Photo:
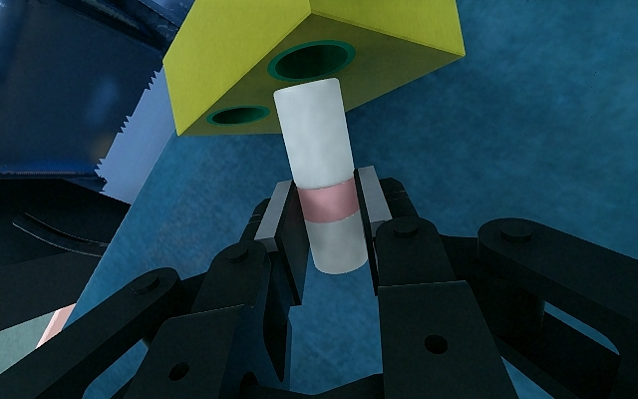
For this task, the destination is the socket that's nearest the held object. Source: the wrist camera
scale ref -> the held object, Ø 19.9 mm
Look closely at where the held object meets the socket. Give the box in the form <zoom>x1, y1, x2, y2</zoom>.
<zoom>80, 10, 450, 380</zoom>
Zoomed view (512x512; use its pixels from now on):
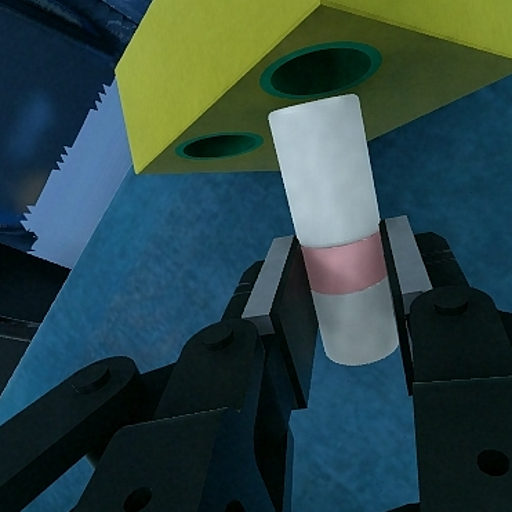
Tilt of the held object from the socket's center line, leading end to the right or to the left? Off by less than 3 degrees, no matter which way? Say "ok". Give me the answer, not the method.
ok
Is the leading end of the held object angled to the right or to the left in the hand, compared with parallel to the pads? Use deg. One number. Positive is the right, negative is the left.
-1
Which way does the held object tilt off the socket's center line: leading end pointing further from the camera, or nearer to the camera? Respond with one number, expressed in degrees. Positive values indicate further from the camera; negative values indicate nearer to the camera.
-17
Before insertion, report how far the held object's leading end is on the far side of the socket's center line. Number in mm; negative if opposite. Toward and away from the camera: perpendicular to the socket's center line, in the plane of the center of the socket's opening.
0.1
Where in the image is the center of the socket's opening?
(320, 74)
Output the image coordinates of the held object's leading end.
(312, 103)
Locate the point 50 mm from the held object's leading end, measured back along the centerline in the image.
(355, 310)
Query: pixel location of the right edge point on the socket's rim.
(371, 63)
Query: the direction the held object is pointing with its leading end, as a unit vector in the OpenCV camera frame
[-0.20, -0.93, -0.31]
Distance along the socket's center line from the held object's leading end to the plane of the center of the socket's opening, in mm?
5.7 mm
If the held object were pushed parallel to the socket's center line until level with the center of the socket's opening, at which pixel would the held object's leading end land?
(307, 77)
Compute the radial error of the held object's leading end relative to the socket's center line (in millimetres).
3.0 mm
